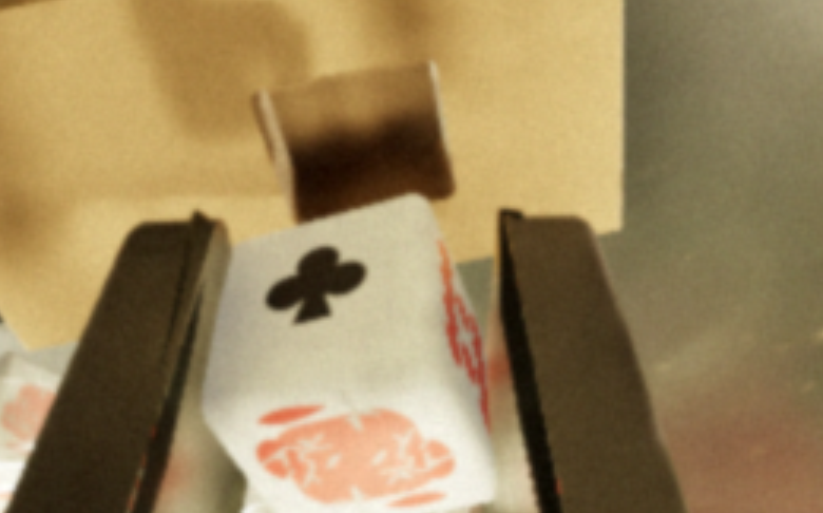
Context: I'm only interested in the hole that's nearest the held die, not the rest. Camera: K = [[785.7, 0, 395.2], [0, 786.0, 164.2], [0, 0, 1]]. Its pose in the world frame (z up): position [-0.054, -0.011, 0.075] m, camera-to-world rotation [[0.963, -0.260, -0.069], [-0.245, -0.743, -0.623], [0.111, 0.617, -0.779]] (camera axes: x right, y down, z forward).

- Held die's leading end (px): (361, 286)
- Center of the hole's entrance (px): (359, 148)
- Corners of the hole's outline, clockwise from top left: (246, 93), (434, 53), (457, 196), (295, 229)
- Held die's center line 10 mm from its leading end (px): (356, 385)
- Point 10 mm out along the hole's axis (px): (368, 217)
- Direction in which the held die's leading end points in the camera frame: [0.00, -0.56, 0.83]
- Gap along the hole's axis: 17.7 mm
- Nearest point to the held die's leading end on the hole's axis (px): (376, 282)
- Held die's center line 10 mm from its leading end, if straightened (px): (373, 392)
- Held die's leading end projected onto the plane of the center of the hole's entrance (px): (347, 152)
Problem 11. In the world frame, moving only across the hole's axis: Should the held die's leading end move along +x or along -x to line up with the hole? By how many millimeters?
1.2 mm +x
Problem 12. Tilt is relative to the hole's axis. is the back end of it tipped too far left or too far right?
left
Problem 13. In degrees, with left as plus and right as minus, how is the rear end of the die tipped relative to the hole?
+6°
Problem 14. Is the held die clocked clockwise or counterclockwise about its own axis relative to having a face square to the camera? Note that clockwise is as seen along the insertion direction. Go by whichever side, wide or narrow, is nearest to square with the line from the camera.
Counterclockwise
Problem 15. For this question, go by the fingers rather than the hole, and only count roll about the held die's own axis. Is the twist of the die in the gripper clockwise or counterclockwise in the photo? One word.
counterclockwise
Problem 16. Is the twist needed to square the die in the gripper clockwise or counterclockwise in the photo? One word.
clockwise
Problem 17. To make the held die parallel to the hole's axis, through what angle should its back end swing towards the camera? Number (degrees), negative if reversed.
-5
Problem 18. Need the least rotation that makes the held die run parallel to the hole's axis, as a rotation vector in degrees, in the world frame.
[6, 5, 0]
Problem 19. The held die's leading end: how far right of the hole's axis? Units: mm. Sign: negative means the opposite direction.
-1.2
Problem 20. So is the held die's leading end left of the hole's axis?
Yes
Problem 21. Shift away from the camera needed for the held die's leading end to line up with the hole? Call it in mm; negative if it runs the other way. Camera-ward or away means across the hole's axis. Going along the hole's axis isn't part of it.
-0.3
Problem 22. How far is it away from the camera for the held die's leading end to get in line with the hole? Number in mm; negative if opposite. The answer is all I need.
-0.3
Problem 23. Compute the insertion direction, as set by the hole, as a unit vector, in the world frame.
[0.00, 0.00, -1.00]
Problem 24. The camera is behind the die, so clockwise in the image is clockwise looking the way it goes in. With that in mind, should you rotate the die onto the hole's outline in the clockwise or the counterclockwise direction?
Rotate it in the clockwise direction.
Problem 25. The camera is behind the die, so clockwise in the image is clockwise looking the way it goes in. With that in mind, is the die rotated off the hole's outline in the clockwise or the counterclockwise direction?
It's rotated off in the counterclockwise direction.
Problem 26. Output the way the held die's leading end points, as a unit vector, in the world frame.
[0.09, -0.11, -0.99]
